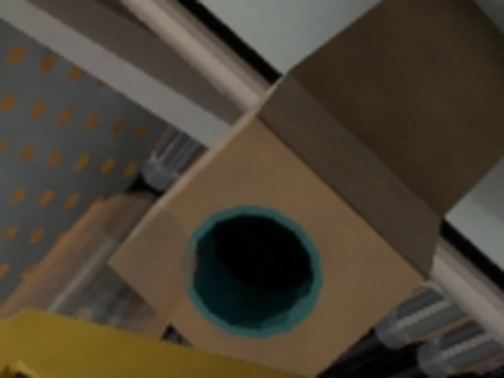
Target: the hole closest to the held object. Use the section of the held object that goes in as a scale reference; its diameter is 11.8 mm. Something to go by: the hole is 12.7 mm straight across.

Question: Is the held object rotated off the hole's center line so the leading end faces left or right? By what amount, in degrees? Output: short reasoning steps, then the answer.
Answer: Leading end at [138, 248]
10 mm back along its center line: [110, 285]
If it were straight, that would be at [110, 285]
The difference has a component of 0.5 px right
At about 11.45 px/mm, that's 0.5 / 11.45 = 0.0 mm
Its rear end leans asin(0.0 / 10) = 0° that way
Final answer: 0°
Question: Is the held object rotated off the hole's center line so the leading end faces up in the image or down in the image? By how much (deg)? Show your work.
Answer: Leading end at [138, 248]
10 mm back along its center line: [110, 285]
If it were straight, that would be at [110, 285]
The difference has a component of 0.1 px down in the image
At about 10.97 px/mm, that's 0.1 / 10.97 = 0.0 mm
Its rear end leans asin(0.0 / 10) = 0° that way
Final answer: 0°
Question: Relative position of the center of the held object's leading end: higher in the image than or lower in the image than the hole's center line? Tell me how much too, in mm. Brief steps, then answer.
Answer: Leading end at [138, 248], hole at [251, 272]
Gap along the axis ≈ 18.0 mm
Pushed straight in, it lands at [181, 192]
Its miss has a component of 72.4 px up in the image
Scale that way ≈ 9.26 px/mm
Offset = 72.4 / 9.26 = 7.8 mm
Final answer: Higher, 7.8 mm
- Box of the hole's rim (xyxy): [191, 214, 313, 329]
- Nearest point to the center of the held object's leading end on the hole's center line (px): [217, 338]
